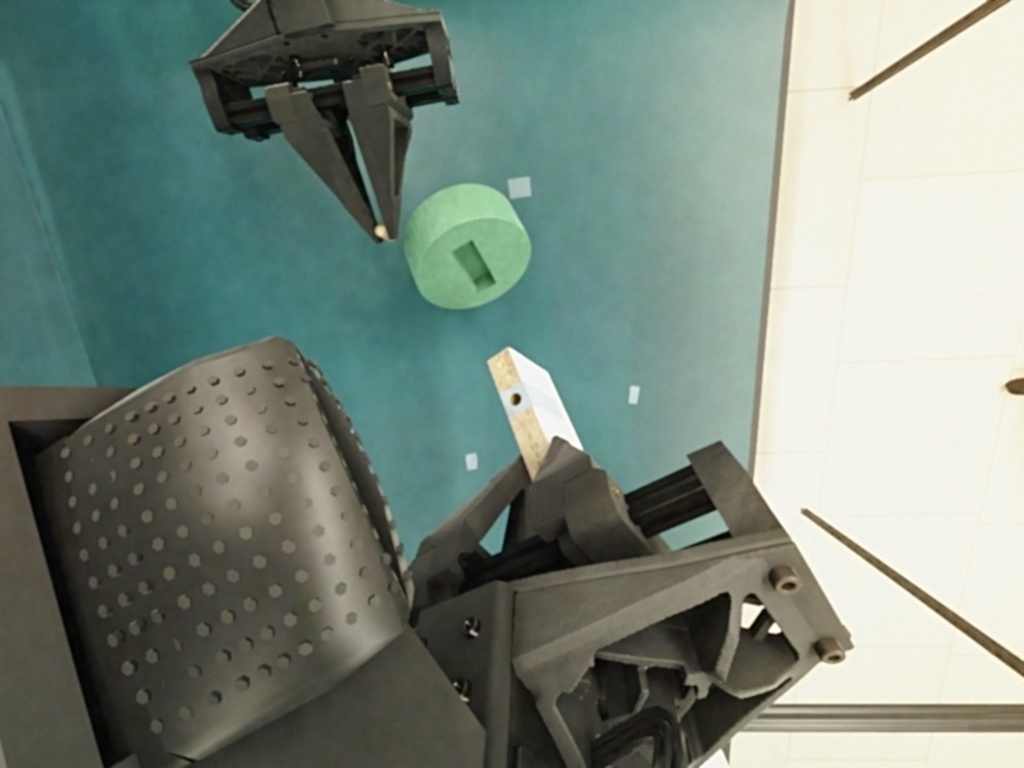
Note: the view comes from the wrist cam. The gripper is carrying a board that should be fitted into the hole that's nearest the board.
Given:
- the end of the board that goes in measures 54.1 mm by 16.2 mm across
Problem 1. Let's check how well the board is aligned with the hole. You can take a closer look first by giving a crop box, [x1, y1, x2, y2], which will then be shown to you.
[360, 160, 690, 490]
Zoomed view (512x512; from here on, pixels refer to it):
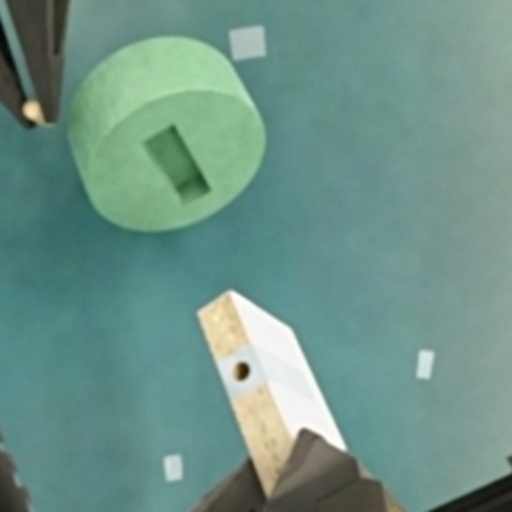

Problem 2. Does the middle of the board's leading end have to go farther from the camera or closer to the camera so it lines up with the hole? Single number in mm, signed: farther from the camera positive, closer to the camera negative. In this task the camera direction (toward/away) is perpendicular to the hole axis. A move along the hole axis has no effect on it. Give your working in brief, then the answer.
Leading end at (247, 321), hole at (179, 168)
Gap along the axis ≈ 92.5 mm
Pushed straight in, it lands at (177, 167)
Its miss has a component of 2.3 px closer to the camera
Scale that way ≈ 1.39 px/mm
Offset = 2.3 / 1.39 = 1.7 mm
Answer: +1.7

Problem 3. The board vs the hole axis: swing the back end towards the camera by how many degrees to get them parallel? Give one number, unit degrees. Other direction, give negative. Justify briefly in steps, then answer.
If it were straight, the board would be seen about 65° from end-on
It's seen about 61° from end-on
Its back end leans 65 - 61 = 4° closer to the camera, so its leading end points farther from the camera
Answer: -4

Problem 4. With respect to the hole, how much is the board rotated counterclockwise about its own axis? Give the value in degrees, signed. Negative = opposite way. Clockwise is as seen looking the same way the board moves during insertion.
+14
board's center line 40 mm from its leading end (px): (281, 402)
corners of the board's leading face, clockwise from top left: (198, 312), (230, 290), (290, 329), (262, 347)
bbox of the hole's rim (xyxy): [139, 123, 212, 206]
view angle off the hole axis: 49 degrees
